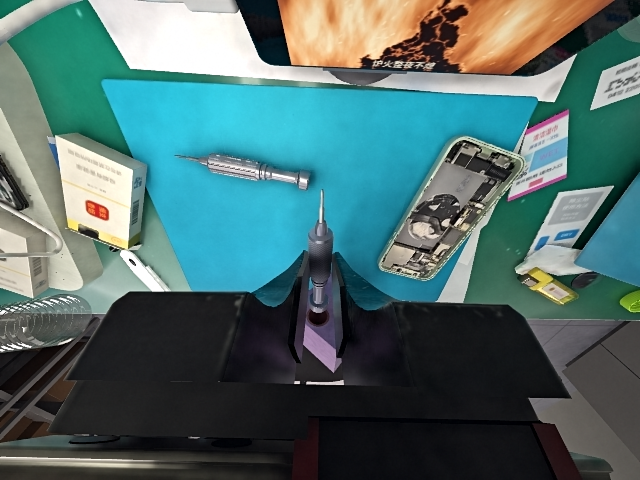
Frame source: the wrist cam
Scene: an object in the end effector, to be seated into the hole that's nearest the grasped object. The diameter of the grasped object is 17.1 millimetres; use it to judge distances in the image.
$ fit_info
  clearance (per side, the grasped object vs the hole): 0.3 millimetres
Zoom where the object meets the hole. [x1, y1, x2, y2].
[280, 240, 380, 340]
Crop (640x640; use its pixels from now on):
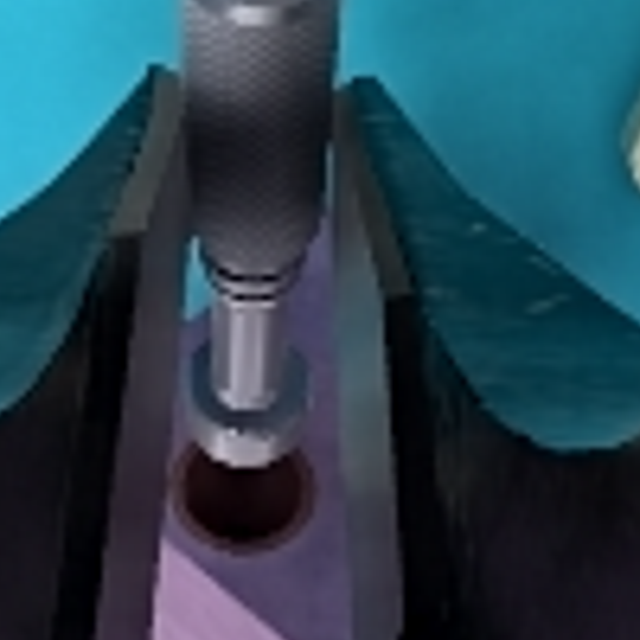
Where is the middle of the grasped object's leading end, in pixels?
(247, 411)
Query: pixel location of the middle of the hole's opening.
(242, 487)
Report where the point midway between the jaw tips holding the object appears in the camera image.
(258, 65)
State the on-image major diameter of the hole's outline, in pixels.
122 px
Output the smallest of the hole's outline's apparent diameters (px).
105 px
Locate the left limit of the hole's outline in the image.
(181, 483)
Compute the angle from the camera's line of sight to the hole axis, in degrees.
35°
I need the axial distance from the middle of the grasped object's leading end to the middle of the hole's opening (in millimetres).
17.4 mm
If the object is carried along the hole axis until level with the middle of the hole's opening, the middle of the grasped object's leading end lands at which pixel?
(242, 488)
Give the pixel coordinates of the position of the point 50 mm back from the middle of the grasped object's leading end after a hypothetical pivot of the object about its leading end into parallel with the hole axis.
(262, 133)
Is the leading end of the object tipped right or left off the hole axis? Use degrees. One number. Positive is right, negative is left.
1
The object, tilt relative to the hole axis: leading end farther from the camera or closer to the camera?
Farther
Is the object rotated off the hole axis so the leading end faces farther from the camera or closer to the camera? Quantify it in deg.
Farther, 9°
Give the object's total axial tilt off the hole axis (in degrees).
9°
